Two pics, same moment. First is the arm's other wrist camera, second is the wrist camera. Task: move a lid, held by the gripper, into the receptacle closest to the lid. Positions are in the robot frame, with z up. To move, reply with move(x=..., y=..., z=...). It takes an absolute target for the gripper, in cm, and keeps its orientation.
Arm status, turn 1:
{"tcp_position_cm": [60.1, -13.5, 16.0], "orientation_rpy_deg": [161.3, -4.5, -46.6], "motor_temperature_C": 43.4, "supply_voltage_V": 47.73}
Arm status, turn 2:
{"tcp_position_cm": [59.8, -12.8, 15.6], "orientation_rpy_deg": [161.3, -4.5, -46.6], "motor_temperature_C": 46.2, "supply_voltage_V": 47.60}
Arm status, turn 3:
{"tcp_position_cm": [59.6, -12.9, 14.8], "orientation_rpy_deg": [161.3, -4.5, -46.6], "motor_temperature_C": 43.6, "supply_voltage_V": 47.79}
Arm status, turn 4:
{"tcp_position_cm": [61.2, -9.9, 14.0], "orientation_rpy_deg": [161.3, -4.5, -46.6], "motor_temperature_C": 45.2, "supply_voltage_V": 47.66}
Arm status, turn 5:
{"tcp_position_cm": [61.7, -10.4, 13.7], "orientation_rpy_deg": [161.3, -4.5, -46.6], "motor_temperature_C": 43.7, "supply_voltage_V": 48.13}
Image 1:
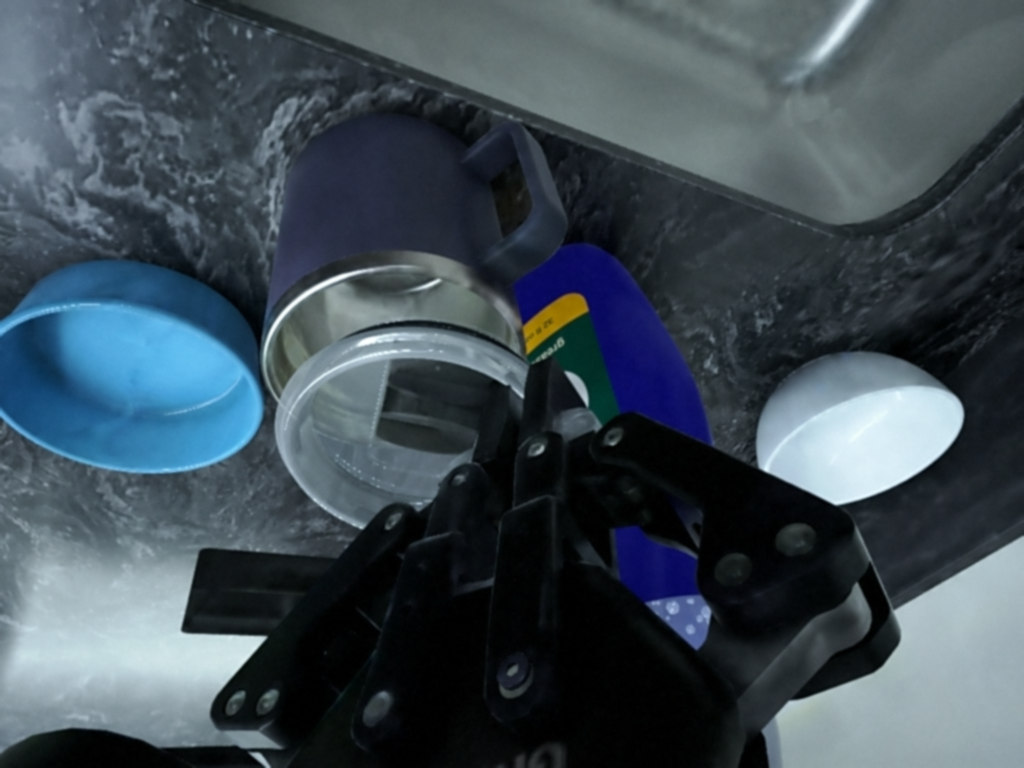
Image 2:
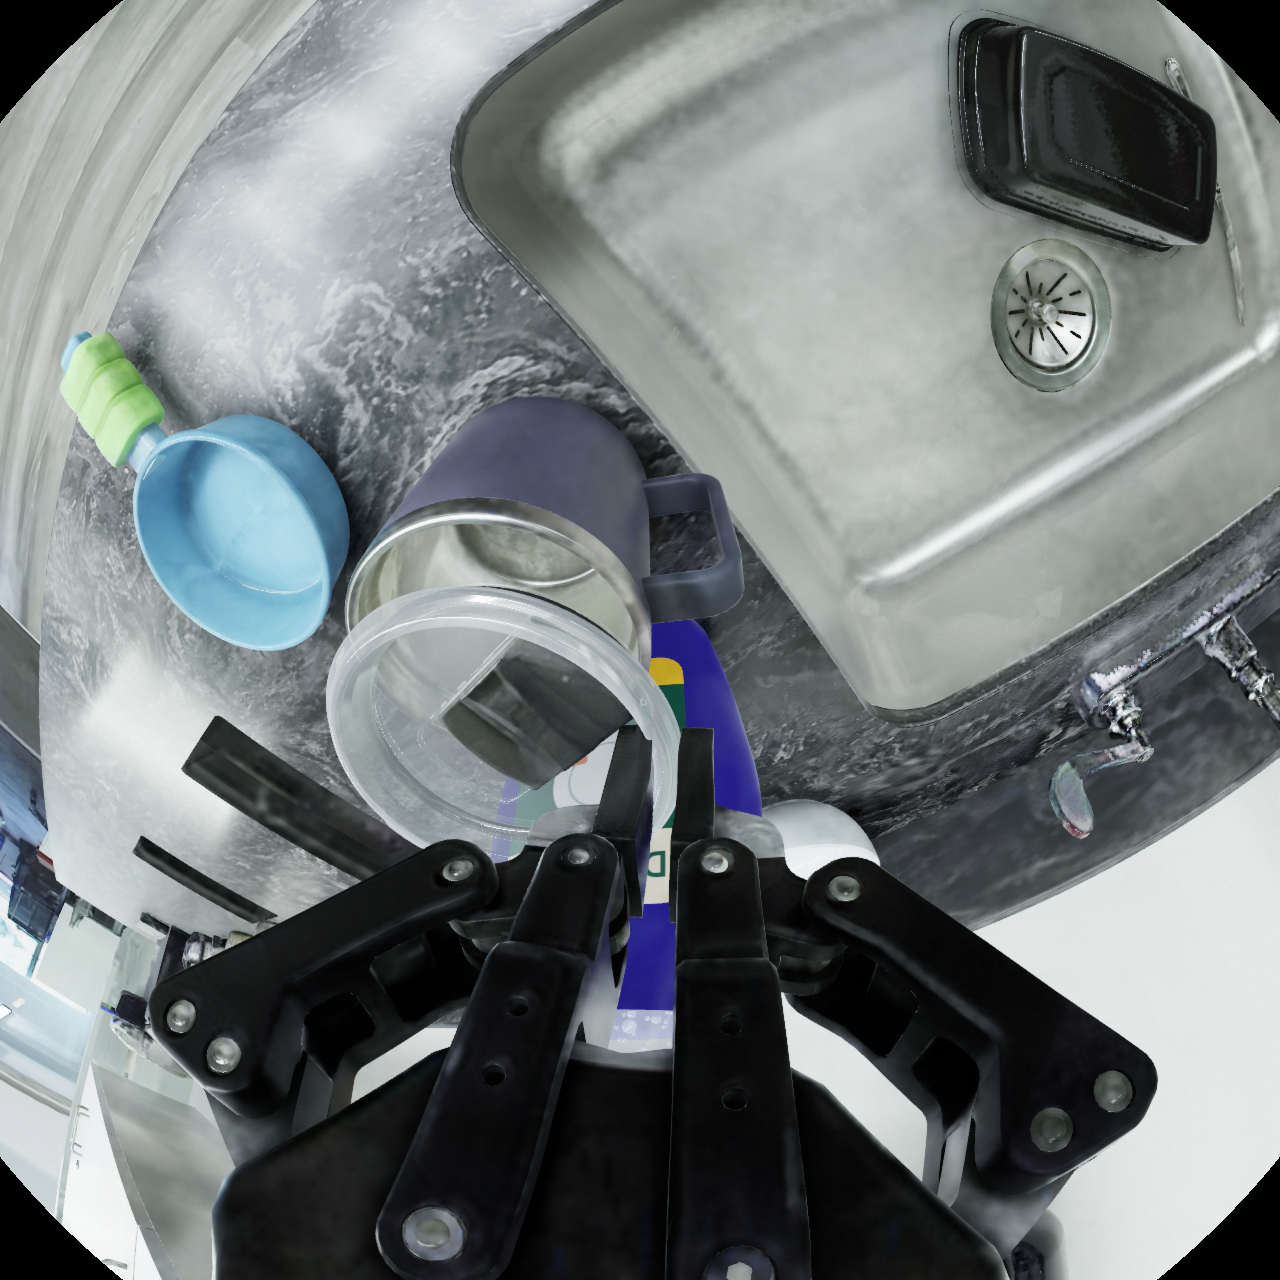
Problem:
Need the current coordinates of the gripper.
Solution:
[61.7, -10.4, 13.7]
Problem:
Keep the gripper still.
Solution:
move(x=61.7, y=-10.4, z=13.7)
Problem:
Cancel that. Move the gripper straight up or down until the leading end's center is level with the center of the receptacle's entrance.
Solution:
move(x=61.7, y=-10.4, z=11.5)
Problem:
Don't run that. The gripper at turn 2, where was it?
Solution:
[59.8, -12.8, 15.6]
